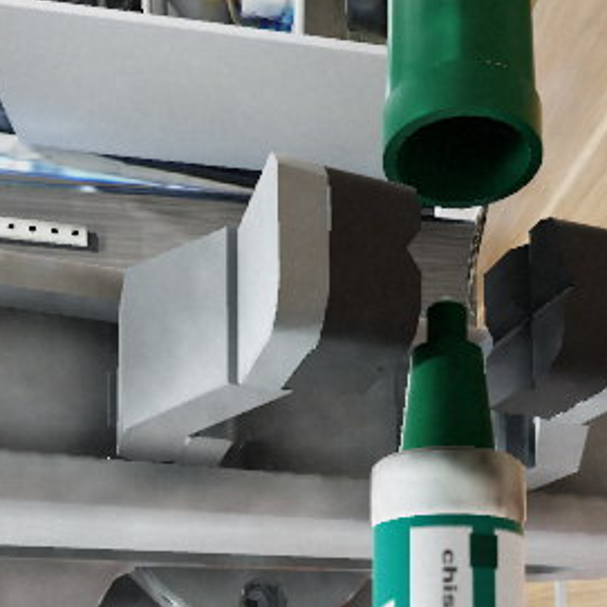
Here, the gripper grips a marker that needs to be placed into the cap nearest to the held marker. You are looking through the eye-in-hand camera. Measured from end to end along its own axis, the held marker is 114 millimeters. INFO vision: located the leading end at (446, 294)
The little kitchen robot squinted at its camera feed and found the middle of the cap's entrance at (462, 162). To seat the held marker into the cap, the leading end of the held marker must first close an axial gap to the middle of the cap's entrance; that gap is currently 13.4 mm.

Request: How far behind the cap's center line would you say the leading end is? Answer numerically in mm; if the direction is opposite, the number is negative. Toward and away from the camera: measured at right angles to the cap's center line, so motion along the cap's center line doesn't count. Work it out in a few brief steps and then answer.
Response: Leading end at (446, 294), cap at (462, 162)
Gap along the axis ≈ 13.4 mm
Pushed straight in, it lands at (444, 181)
Its miss has a component of 17.8 px away from the viewer
Scale that way ≈ 5.54 px/mm
Offset = 17.8 / 5.54 = 3.2 mm
=> 3.2
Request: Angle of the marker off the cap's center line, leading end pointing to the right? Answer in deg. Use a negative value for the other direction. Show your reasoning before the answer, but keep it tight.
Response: Leading end at (446, 294)
30 mm back along its center line: (448, 556)
If it were straight, that would be at (452, 557)
The difference has a component of 3.7 px to the left
At about 9.18 px/mm, that's 3.7 / 9.18 = 0.4 mm
Its rear end leans asin(0.4 / 30) = 1° that way, so its leading end points to the right
=> 1
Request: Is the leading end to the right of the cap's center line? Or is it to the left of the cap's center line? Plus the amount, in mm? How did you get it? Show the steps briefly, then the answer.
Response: Leading end at (446, 294), cap at (462, 162)
Gap along the axis ≈ 13.4 mm
Pushed straight in, it lands at (444, 181)
Its miss has a component of 18.3 px to the left
Scale that way ≈ 8.93 px/mm
Offset = 18.3 / 8.93 = 2.0 mm
=> Left, 2.0 mm
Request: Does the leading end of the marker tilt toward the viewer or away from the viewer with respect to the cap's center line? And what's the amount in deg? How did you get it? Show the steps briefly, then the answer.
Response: Leading end at (446, 294)
30 mm back along its center line: (448, 556)
If it were straight, that would be at (452, 557)
The difference has a component of 0.4 px toward the viewer
At about 1.42 px/mm, that's 0.4 / 1.42 = 0.3 mm
Its rear end leans asin(0.3 / 30) = 1° that way, so its leading end points away from the viewer
=> Away, 1 degree
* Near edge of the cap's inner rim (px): (462, 115)
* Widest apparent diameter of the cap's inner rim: 136 px
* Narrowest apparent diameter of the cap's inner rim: 86 px
